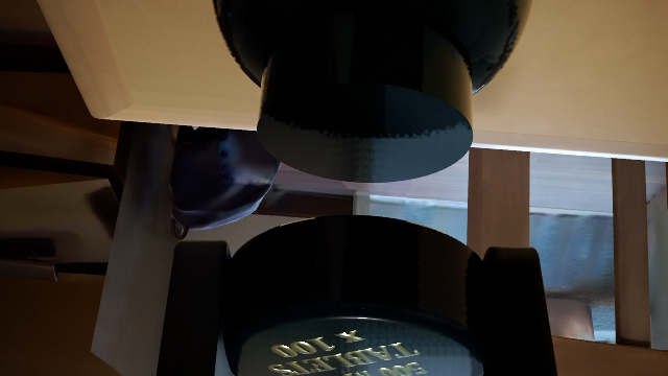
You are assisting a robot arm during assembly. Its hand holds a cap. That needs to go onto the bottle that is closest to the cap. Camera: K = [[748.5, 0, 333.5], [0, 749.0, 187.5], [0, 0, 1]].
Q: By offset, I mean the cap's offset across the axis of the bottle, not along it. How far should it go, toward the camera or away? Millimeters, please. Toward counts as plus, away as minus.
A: +17.2 mm
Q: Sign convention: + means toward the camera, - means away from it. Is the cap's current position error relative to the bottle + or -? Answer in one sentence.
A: The error is -.
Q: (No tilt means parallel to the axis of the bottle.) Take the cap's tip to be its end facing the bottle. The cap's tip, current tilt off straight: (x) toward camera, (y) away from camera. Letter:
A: y
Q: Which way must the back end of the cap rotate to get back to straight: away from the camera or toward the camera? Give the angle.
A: Away from the camera, 10°
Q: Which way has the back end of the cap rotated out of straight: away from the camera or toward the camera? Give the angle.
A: Toward the camera, 10°
